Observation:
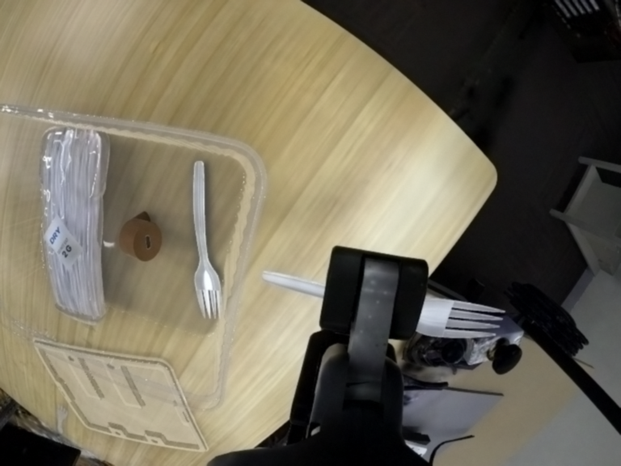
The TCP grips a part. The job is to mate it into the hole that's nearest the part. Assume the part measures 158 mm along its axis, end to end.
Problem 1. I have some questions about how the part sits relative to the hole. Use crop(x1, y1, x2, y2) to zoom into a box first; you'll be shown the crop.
crop(70, 80, 340, 350)
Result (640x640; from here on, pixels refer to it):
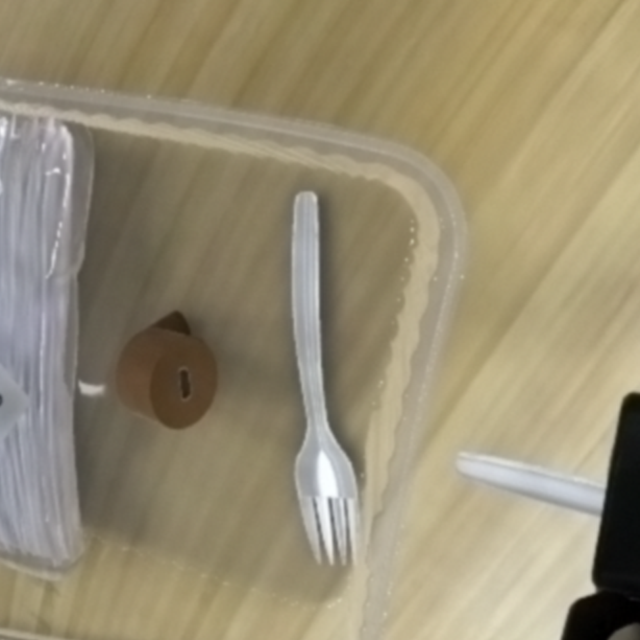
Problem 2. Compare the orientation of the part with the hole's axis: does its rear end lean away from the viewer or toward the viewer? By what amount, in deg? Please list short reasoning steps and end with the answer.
If it were straight, the part would be seen about 65° from end-on
It's seen about 65° from end-on
Its rear end leans 65 - 65 = 0°
Final answer: 0°
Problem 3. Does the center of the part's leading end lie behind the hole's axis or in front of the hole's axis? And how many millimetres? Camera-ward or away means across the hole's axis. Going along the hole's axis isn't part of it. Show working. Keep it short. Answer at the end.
Leading end at x=456, y=462, hole at x=185, y=383
Gap along the axis ≈ 113.4 mm
Pushed straight in, it lands at x=190, y=384
Its miss has a component of 4.7 px away from the viewer
Scale that way ≈ 1.95 px/mm
Offset = 4.7 / 1.95 = 2.4 mm
Final answer: Behind, 2.4 mm
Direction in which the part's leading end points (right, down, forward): [-0.94, -0.16, 0.29]
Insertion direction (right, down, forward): [-0.94, -0.18, 0.30]
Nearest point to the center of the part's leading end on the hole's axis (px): x=452, y=463
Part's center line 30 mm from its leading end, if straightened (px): x=554, y=488
